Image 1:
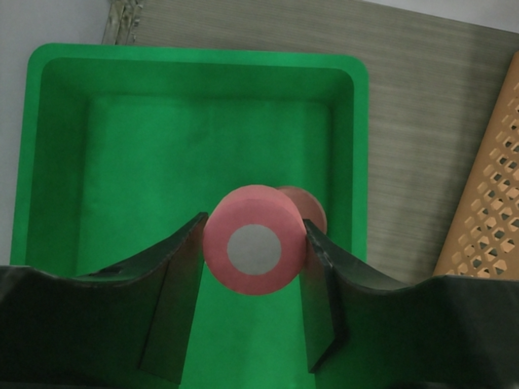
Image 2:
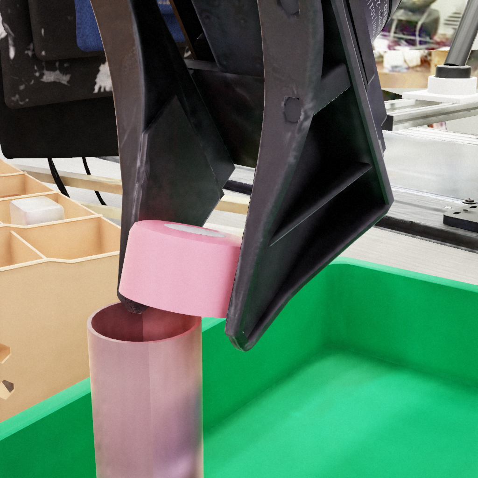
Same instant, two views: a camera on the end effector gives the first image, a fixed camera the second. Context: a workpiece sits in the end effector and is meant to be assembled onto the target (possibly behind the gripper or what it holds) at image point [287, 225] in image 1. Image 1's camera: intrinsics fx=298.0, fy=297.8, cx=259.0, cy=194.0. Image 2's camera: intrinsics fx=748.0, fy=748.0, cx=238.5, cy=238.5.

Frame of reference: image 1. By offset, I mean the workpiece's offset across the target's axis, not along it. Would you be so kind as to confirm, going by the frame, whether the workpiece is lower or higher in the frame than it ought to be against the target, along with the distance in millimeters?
Lower, 1.8 mm

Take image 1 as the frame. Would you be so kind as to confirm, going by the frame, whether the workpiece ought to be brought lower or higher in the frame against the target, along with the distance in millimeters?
Higher, 1.8 mm

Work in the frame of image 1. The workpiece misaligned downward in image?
Yes

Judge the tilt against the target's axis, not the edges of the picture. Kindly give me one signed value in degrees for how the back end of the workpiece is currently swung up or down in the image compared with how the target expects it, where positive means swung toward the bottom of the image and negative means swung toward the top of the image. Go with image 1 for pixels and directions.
+16.0°

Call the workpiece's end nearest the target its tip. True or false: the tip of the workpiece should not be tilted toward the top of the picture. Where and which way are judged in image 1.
True

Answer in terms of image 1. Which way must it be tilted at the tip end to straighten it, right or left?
left

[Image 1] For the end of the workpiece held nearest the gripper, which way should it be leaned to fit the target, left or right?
right

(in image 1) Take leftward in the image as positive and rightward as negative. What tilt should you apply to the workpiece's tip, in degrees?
2.4°

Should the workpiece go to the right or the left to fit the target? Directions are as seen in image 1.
It should go to the right.

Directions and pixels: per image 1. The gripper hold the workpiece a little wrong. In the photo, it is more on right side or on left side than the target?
Left side
